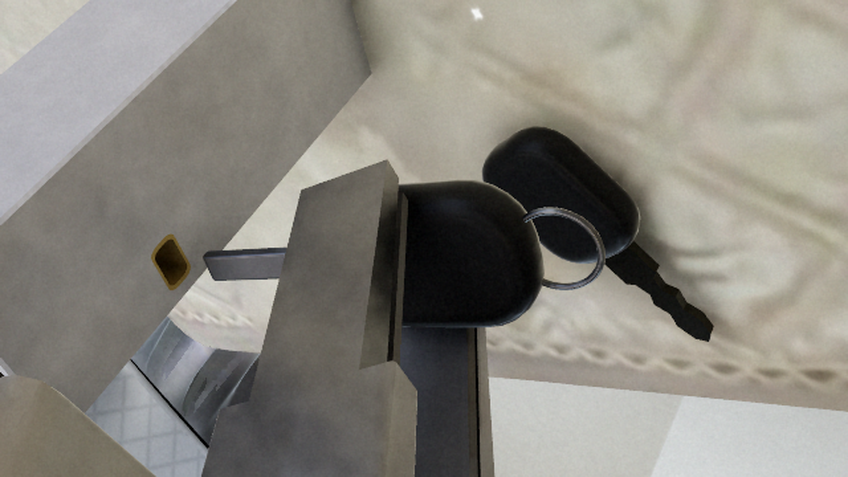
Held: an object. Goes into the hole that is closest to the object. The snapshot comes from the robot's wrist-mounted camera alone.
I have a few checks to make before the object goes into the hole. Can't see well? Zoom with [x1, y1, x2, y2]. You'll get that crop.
[130, 170, 330, 370]
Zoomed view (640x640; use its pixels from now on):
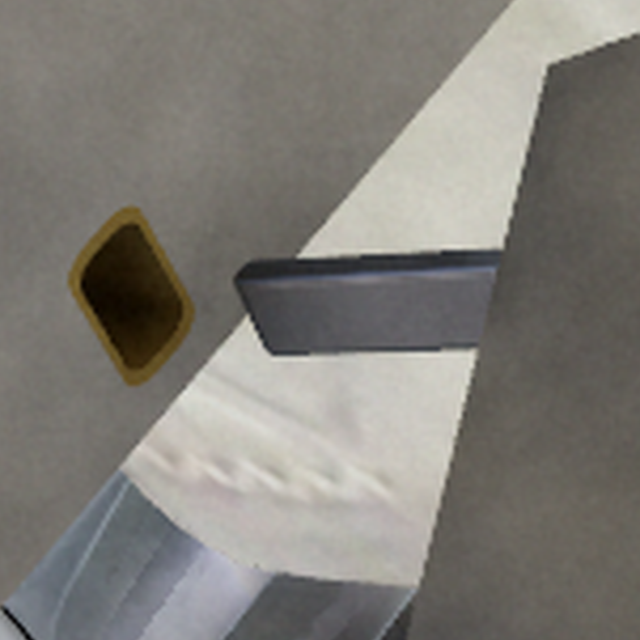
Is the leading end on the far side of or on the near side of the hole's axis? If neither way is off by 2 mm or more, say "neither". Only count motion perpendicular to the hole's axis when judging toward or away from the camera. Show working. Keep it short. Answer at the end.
Leading end at (255, 309), hole at (133, 297)
Gap along the axis ≈ 4.3 mm
Pushed straight in, it lands at (201, 291)
Its miss has a component of 62.6 px to the far side
Scale that way ≈ 11.44 px/mm
Offset = 62.6 / 11.44 = 5.5 mm
Final answer: far side
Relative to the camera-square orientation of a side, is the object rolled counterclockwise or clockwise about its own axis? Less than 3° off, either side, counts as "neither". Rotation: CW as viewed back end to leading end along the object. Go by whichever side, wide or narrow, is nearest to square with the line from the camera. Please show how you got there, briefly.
Across its leading end, its midline runs from (235, 266) to (274, 350)
Square to the camera, that would run from (253, 258) to (257, 359)
So it's rolled about 32° counterclockwise
Final answer: counterclockwise
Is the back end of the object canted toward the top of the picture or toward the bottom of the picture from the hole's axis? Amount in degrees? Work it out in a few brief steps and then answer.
Leading end at (255, 309)
10 mm back along its center line: (390, 303)
If it were straight, that would be at (385, 350)
The difference has a component of 46.7 px toward the top of the picture
At about 17.46 px/mm, that's 46.7 / 17.46 = 2.7 mm
Its back end leans asin(2.7 / 10) = 16° that way, so its leading end points toward the bottom of the picture
Final answer: 16° up
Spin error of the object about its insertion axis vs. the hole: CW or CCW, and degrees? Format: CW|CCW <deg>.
CW 13
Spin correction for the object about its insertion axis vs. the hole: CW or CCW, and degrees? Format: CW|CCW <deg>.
CCW 13
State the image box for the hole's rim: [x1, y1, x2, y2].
[81, 224, 182, 369]
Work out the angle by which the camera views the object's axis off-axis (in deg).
49
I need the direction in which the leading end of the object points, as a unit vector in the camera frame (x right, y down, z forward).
[-0.88, 0.05, 0.47]
